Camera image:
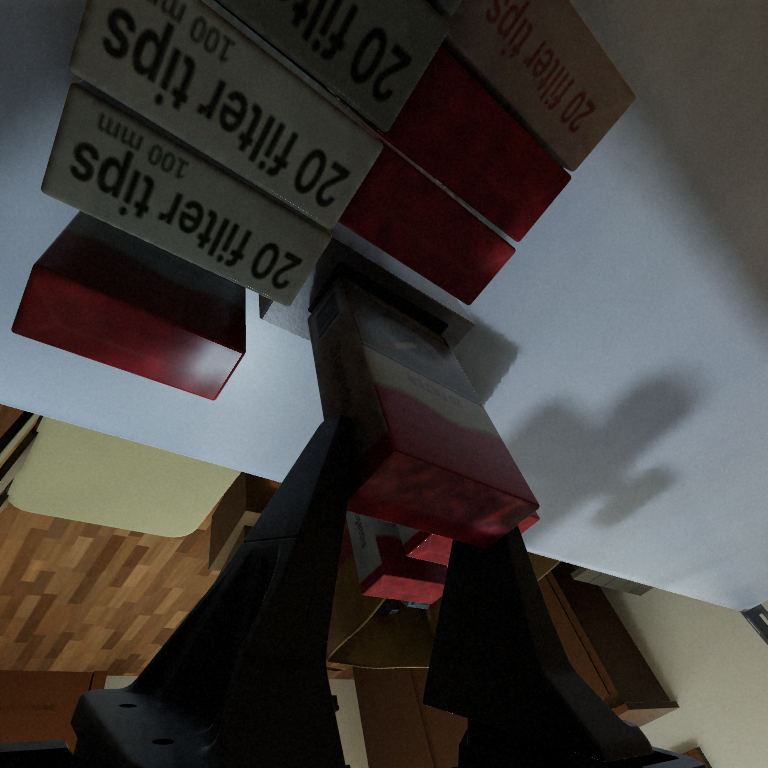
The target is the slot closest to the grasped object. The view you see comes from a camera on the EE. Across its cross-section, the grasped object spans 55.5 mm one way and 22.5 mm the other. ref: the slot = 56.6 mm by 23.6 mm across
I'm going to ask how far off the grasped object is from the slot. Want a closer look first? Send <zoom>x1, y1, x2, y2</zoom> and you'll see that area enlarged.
<zoom>260, 180, 600, 520</zoom>
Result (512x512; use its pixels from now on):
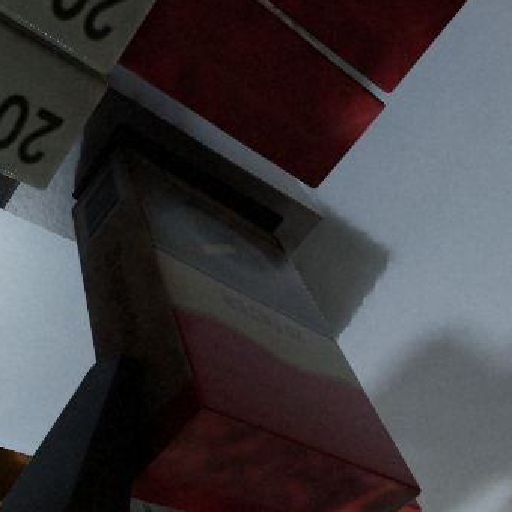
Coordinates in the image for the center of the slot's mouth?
(183, 208)
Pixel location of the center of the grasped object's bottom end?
(179, 224)
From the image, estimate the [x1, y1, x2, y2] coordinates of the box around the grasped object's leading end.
[69, 140, 278, 292]
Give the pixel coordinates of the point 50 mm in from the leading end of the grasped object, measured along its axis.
(227, 349)
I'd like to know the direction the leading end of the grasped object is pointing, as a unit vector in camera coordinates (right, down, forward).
[-0.21, -0.63, 0.75]
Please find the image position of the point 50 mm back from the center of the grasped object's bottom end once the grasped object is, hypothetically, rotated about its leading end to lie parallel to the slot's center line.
(232, 346)
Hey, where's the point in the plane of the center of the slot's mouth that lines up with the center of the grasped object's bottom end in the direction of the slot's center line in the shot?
(177, 219)
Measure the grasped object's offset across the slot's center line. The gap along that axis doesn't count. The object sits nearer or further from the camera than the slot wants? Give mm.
Further, 2 mm.
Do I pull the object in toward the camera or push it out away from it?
Pull it in toward the camera, 2 mm.
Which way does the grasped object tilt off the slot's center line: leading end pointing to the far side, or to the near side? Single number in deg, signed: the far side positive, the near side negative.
0
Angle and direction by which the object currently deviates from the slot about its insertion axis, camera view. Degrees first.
2° clockwise
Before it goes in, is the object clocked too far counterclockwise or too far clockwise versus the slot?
clockwise
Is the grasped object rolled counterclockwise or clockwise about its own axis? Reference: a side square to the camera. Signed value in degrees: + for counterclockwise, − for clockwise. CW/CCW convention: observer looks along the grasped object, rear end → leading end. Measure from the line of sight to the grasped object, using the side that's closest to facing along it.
34
